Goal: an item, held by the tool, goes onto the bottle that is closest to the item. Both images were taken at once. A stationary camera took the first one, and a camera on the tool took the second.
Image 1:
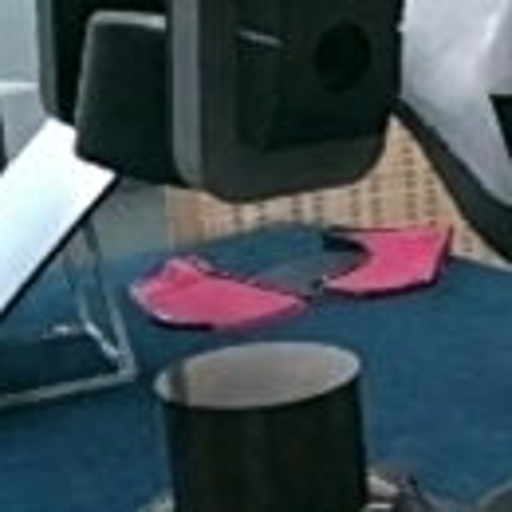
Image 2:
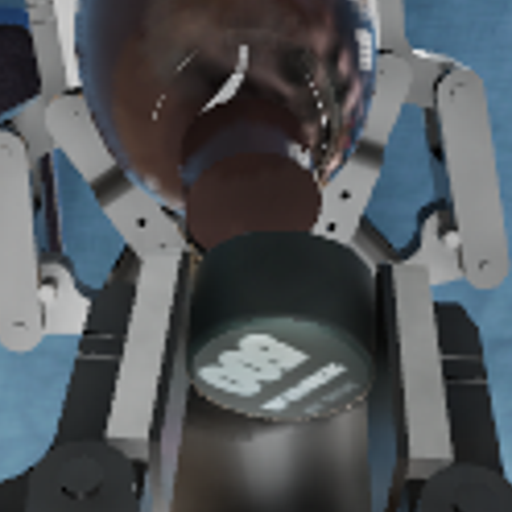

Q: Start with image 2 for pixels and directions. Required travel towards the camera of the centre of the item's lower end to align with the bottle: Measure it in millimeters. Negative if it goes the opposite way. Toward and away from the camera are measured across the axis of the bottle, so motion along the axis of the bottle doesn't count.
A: -3.6
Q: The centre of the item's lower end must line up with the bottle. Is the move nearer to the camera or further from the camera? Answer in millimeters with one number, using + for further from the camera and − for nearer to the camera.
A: 3.6
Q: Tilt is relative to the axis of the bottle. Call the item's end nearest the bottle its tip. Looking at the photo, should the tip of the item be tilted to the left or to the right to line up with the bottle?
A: To the left.
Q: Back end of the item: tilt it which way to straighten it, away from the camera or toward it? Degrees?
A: Toward the camera, 10°
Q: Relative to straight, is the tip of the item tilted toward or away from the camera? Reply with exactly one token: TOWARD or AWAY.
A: TOWARD
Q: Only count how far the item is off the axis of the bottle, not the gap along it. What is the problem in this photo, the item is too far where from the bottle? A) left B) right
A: B
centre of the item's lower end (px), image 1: x=195, y=167
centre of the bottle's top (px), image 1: x=257, y=371
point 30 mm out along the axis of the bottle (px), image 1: x=228, y=116
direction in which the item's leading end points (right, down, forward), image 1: [-0.17, 0.95, 0.27]
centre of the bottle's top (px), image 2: x=253, y=209
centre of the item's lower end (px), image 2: x=283, y=286
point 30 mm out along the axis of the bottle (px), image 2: x=274, y=330
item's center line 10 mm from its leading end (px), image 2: x=280, y=341
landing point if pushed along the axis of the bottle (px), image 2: x=264, y=190
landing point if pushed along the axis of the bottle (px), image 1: x=220, y=376
